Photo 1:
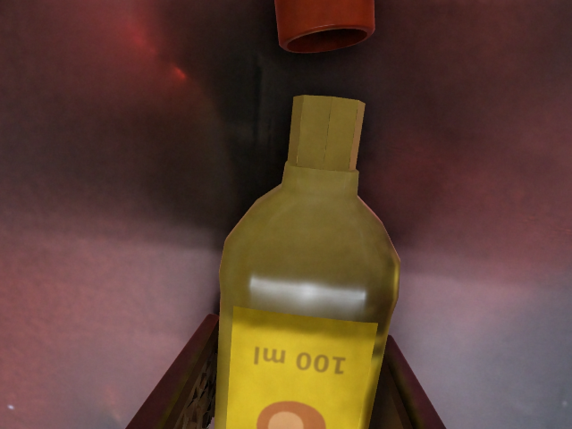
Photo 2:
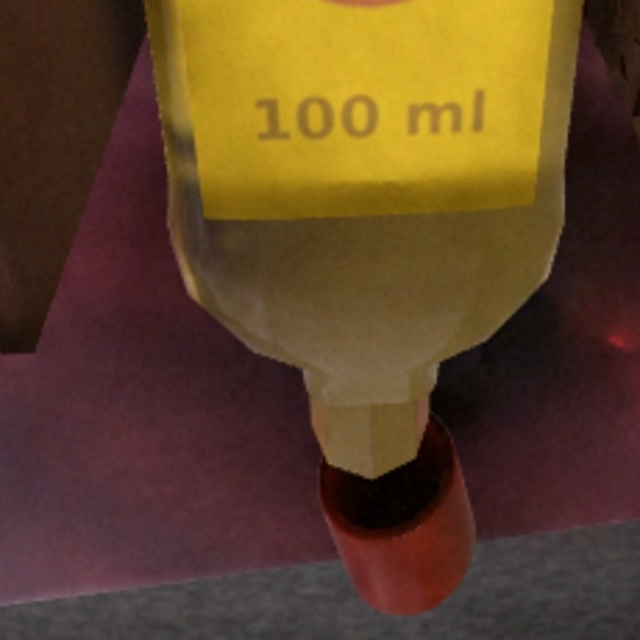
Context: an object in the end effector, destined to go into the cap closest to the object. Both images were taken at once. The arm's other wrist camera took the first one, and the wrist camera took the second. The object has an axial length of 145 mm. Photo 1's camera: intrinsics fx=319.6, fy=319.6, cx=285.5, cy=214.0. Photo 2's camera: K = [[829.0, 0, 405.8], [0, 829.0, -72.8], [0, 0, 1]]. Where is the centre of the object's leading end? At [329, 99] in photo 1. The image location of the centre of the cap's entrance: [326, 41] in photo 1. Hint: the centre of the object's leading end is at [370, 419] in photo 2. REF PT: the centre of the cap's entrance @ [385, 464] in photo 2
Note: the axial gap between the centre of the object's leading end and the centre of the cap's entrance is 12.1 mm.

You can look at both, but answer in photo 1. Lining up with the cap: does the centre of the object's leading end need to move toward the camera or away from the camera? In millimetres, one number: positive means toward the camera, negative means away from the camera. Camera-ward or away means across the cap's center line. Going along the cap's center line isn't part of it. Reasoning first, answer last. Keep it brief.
Photo 1: leading end at [329, 99], cap at [326, 41]
Photo 2: leading end at [370, 419], cap at [385, 464]
Let g be the gap along the axis, d the offset away from photo 1's camera, and s the offset to the right in photo 1
s ≈ -0.2 mm
In photo 1 it looks 11.4 mm out along the axis: 0.98 g + 0.22 d = 11.4
In photo 2 it looks 5.5 mm out along the axis: 0.56 g + 0.81 d + 0.15 s = 5.5
Solving: g = 12.0 mm, d = -1.4 mm
So: -1.4
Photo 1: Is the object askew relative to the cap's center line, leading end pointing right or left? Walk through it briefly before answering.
Leading end at [329, 99]
50 mm back along its center line: [304, 301]
If it were straight, that would be at [343, 301]
The difference has a component of 38.7 px left
At about 3.84 px/mm, that's 38.7 / 3.84 = 10.1 mm
Its back end leans asin(10.1 / 50) = 12° that way, so its leading end points right
So: Right
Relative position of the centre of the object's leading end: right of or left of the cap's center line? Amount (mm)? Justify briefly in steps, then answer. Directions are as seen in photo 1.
Leading end at [329, 99], cap at [326, 41]
Gap along the axis ≈ 12.1 mm
Pushed straight in, it lands at [325, 40]
Its miss has a component of 1.1 px left
Scale that way ≈ 4.75 px/mm
Offset = 1.1 / 4.75 = 0.2 mm
So: 0.2 mm left
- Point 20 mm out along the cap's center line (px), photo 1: [332, 136]
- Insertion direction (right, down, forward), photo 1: [-0.11, -0.96, -0.26]
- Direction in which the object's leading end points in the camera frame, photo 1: [0.10, -0.96, -0.26]
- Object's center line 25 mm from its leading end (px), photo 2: [369, 285]
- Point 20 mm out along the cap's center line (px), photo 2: [354, 371]
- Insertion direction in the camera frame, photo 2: [0.19, 0.89, 0.41]
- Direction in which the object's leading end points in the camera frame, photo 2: [-0.01, 0.91, 0.42]
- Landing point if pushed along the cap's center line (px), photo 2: [388, 474]
